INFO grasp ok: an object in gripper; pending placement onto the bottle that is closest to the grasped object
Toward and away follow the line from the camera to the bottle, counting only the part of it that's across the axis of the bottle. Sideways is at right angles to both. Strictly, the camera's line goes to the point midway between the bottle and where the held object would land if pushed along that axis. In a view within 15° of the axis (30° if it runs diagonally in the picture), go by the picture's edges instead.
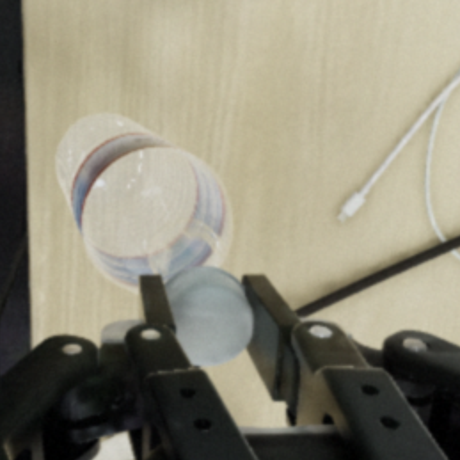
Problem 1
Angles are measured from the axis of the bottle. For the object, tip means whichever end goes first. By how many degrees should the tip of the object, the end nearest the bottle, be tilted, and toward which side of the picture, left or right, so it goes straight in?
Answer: 7° to the left
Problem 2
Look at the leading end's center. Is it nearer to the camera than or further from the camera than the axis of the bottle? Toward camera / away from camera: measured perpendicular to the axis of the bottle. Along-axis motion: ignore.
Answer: Further
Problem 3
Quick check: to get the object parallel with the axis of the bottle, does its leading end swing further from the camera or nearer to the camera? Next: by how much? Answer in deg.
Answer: Nearer, 7°
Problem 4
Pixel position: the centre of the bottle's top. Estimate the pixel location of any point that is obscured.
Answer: x=194, y=265
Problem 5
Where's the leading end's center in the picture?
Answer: x=201, y=308
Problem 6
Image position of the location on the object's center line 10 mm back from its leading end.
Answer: x=207, y=324
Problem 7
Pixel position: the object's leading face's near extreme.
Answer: x=174, y=274
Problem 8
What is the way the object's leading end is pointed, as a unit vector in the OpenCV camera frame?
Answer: [0.02, -0.30, 0.95]
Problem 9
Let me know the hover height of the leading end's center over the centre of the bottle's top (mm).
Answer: 17.3 mm
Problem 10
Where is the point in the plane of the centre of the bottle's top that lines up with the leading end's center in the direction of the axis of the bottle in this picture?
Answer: x=184, y=285
